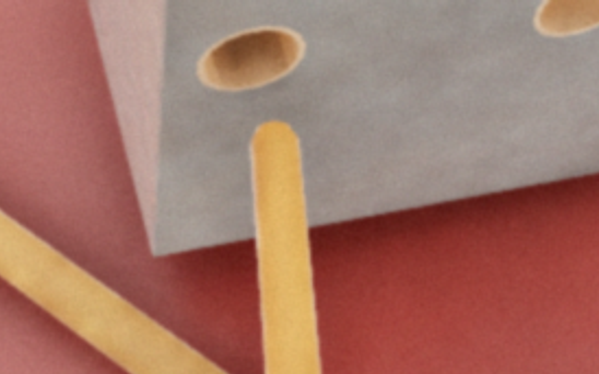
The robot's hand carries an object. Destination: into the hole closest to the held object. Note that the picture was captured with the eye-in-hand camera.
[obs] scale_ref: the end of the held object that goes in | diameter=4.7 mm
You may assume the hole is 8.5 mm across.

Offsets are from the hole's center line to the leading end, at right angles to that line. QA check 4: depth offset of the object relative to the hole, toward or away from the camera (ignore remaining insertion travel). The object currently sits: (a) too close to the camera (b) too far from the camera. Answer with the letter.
b

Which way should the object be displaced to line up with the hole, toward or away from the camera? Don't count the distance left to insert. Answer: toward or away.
toward

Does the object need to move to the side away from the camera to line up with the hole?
No

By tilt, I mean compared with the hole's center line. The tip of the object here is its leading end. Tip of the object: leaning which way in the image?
Right
